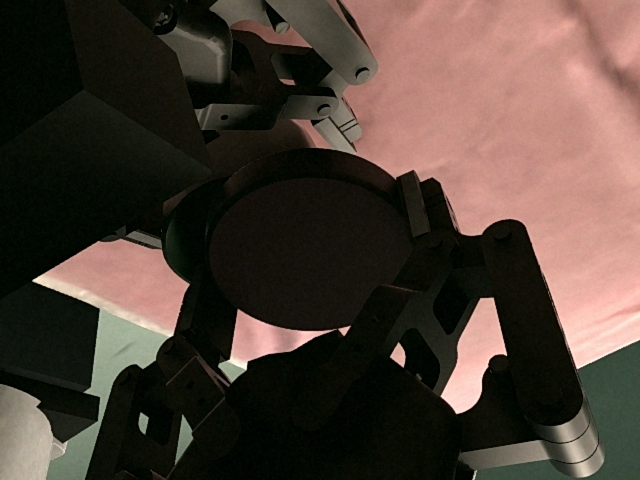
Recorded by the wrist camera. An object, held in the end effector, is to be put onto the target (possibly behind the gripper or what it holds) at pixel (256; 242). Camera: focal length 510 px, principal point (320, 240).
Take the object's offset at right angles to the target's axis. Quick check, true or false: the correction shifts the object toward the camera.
False

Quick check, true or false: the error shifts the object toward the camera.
True

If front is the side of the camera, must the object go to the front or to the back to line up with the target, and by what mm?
To the back, 6.6 mm.

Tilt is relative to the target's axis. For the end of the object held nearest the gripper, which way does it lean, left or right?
left

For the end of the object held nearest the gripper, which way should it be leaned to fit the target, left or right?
right

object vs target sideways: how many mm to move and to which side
22.3 mm, left

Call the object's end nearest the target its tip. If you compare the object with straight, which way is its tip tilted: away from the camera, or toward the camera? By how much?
Away from the camera, 9 degrees

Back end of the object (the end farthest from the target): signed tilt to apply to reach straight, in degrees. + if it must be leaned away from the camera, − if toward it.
9°
